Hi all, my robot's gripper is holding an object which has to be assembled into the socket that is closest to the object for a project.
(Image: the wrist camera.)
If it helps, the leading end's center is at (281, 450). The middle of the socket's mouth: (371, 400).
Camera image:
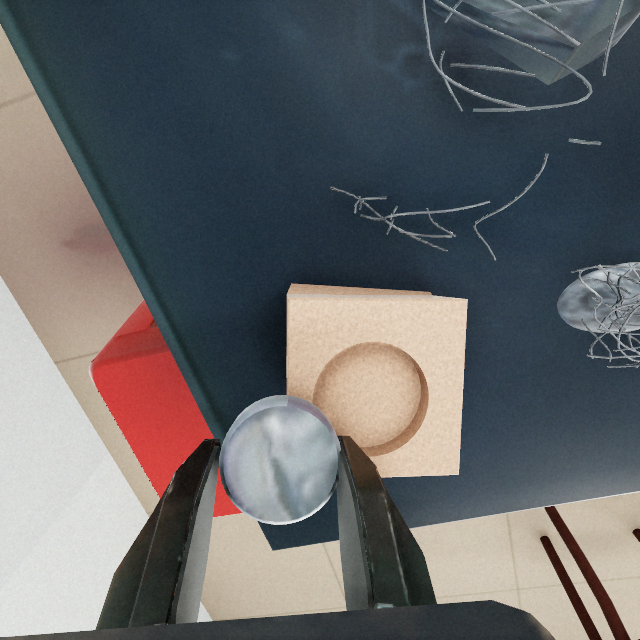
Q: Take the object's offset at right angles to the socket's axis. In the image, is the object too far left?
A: Yes
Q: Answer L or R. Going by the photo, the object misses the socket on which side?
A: L
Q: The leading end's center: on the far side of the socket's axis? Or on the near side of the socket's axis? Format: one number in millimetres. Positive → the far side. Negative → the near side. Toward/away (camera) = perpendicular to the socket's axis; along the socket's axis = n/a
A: 5.6
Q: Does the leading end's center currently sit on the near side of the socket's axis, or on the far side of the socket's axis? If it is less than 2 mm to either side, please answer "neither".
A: Far side
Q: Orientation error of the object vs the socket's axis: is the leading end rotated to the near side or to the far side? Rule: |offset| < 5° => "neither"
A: Far side
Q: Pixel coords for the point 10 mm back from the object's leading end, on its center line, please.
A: (281, 460)
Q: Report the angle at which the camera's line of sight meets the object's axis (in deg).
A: 16
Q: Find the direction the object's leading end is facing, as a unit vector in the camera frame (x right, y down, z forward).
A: [-0.09, 0.04, 1.00]
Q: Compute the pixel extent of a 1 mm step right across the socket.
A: 2.9
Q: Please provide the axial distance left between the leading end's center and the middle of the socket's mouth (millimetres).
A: 3.9
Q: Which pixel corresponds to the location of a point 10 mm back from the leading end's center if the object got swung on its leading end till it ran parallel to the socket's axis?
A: (281, 464)
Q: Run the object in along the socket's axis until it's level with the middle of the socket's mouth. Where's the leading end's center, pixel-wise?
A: (281, 445)
